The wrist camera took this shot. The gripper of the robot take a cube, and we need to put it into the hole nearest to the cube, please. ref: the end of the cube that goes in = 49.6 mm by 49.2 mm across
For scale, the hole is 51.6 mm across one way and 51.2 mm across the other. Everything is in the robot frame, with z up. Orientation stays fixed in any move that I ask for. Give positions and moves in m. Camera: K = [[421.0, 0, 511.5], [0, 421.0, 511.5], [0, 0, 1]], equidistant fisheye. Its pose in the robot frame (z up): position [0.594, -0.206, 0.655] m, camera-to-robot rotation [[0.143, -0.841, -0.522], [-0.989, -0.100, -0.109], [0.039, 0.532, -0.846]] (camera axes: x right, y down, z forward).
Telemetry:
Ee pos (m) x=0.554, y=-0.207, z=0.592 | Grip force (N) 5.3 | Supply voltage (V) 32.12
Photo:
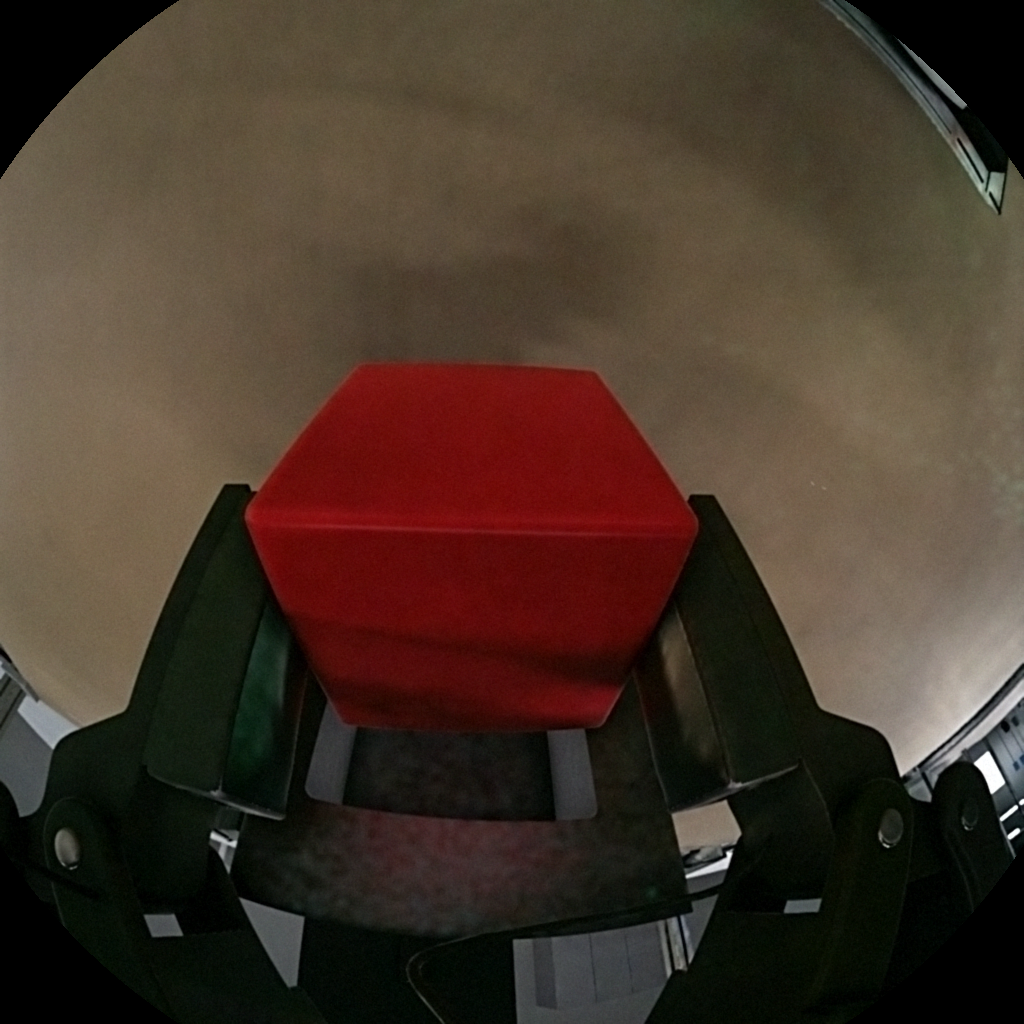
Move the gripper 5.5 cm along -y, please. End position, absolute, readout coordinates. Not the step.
x=0.554, y=-0.262, z=0.592
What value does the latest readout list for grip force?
5.3 N
